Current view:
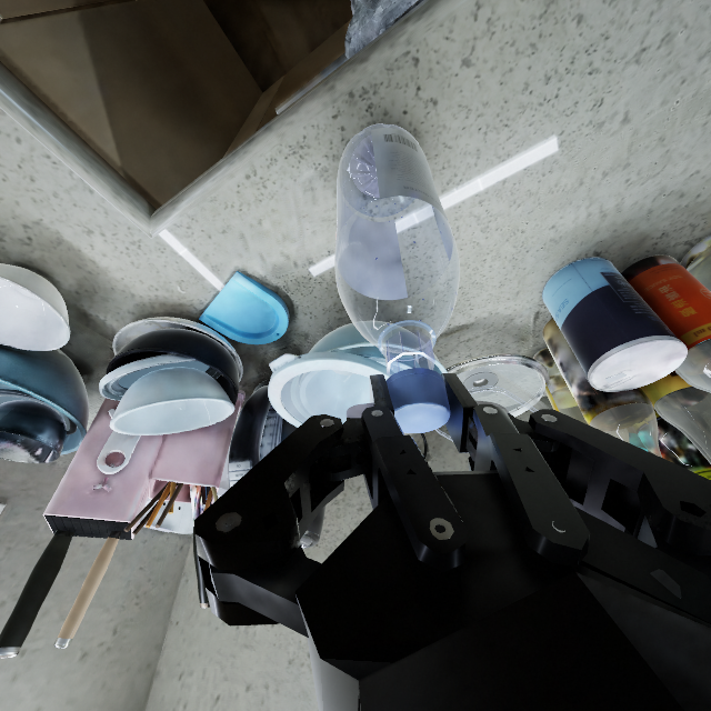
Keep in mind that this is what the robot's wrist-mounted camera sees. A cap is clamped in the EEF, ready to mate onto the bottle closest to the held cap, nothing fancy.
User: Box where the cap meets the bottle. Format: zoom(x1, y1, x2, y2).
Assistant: zoom(360, 310, 480, 430)
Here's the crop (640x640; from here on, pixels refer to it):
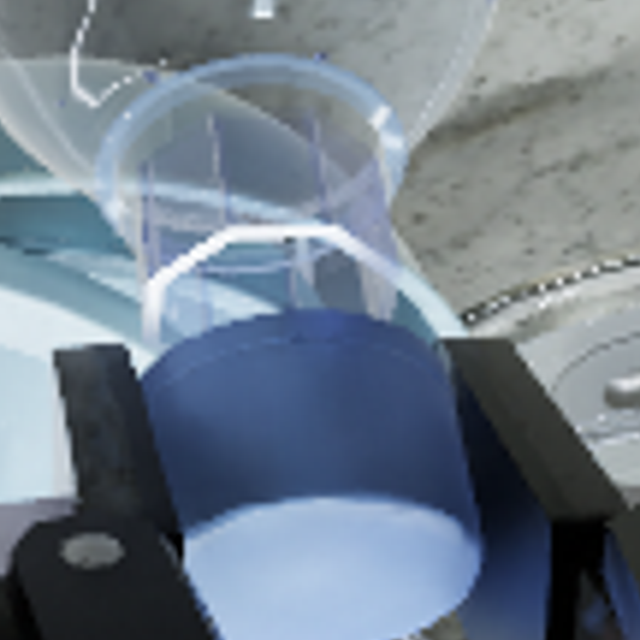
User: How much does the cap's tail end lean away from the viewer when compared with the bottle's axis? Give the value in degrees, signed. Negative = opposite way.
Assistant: 1
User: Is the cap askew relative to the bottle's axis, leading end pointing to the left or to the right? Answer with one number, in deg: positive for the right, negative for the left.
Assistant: 0
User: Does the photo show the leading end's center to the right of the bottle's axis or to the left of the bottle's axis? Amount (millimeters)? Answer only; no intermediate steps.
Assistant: 0 mm
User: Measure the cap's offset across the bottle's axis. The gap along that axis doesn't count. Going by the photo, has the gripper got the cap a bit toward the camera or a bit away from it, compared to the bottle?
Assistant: A bit away from the camera, 6 mm.
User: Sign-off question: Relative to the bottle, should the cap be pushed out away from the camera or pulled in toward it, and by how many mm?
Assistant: In toward the camera, 6 mm
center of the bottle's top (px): (269, 309)
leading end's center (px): (285, 406)
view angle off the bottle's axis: 52°
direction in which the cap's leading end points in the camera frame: [-0.02, -0.77, 0.64]
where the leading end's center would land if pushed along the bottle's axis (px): (275, 344)
